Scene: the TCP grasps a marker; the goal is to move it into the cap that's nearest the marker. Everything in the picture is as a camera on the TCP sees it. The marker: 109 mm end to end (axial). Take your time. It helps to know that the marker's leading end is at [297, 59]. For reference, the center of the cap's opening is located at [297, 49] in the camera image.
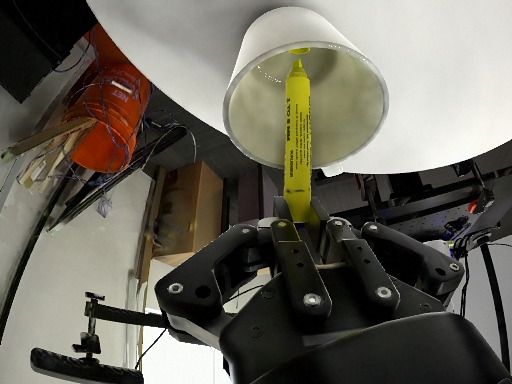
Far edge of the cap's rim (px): [297, 53]
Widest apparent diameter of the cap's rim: 21 px
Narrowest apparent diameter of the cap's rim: 9 px
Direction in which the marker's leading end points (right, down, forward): [0.01, -1.00, -0.08]
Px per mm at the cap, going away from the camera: 0.6
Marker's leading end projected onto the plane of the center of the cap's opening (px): [297, 51]
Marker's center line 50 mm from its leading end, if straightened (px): [298, 130]
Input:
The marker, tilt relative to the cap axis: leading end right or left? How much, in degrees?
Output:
Left, 0.3°
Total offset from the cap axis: 2.3 mm
